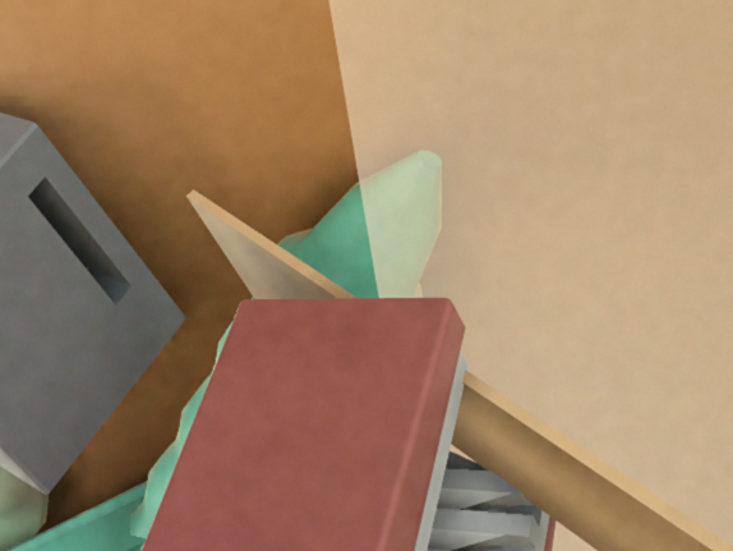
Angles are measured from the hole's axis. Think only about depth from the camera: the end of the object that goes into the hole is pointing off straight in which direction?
Away from the camera
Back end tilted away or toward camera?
toward
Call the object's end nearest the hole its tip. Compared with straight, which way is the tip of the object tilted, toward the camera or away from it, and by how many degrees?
Away from the camera, 2.1°
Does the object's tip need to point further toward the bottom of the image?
Yes
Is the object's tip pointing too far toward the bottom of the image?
No
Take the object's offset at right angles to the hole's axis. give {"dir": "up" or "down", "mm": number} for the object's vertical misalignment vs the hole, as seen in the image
{"dir": "up", "mm": 5.0}
